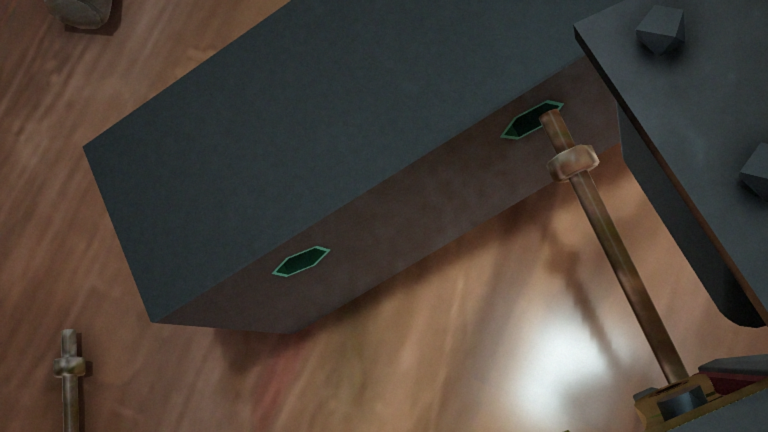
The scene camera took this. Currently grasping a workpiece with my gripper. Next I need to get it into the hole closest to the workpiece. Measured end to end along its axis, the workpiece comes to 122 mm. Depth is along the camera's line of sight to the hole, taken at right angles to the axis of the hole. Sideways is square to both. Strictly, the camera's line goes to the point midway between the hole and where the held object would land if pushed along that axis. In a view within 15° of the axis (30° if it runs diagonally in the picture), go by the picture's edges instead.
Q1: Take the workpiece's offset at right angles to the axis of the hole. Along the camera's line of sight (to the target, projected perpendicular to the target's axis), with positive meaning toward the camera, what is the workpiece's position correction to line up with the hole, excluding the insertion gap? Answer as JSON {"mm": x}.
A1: {"mm": -3.6}
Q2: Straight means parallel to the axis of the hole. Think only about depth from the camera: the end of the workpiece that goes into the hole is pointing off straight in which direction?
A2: Toward the camera
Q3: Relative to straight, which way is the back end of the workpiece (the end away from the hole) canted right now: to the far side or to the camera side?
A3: Far side
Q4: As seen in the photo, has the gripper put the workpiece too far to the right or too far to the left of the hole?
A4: It has put it too far to the right.
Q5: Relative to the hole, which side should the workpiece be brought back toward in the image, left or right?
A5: Left
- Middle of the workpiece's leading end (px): [548, 113]
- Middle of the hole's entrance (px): [531, 120]
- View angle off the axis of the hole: 70.9°
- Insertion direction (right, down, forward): [-0.43, -0.85, 0.31]
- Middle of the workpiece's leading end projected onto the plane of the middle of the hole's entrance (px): [544, 106]
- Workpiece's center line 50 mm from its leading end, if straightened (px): [667, 314]
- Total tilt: 8.5°
